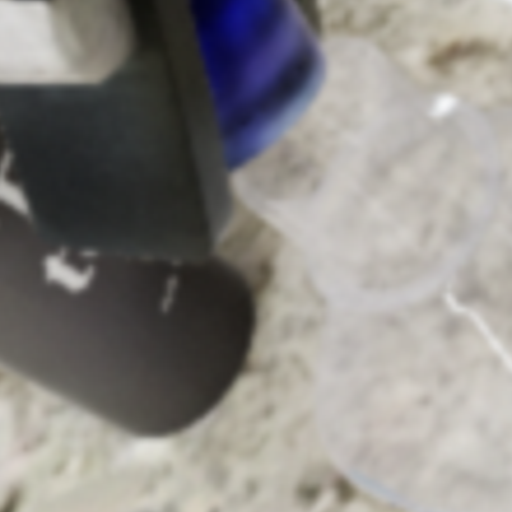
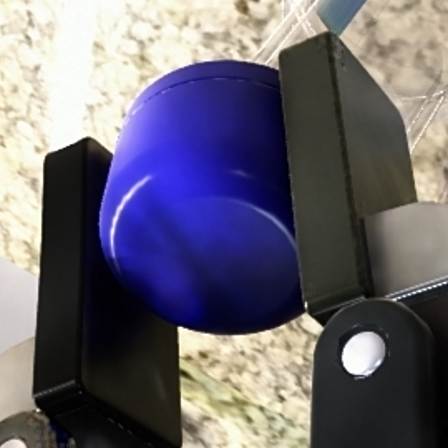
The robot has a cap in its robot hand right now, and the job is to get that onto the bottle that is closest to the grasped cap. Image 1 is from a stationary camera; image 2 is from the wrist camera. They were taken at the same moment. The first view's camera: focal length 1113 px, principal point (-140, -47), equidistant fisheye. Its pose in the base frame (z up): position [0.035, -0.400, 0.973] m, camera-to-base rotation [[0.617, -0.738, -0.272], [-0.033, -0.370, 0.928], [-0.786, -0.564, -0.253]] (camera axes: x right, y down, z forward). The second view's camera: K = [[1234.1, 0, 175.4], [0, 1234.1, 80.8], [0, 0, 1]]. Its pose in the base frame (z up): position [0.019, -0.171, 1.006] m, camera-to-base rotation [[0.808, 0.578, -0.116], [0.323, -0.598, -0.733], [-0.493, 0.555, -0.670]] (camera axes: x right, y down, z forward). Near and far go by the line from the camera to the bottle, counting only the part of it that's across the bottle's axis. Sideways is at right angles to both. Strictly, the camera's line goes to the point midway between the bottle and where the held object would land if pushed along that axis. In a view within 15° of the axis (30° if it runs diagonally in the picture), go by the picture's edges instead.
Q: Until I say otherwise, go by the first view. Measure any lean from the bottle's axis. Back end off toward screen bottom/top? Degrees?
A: Toward screen top, 19°

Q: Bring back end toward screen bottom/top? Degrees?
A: Toward screen bottom, 19°

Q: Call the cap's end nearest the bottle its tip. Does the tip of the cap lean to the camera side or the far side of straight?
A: It leans to the camera side, by 11°.

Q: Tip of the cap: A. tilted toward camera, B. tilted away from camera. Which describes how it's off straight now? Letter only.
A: A
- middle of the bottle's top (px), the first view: (308, 123)
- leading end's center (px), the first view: (212, 120)
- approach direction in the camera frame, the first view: [0.79, 0.56, 0.25]
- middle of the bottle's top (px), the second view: (323, 118)
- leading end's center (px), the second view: (234, 157)
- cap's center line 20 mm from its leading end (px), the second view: (216, 258)
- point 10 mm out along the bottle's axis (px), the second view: (291, 162)
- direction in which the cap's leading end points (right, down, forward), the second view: [0.14, -0.55, 0.82]
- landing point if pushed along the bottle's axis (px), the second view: (276, 102)
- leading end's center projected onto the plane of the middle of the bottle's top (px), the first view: (279, 172)
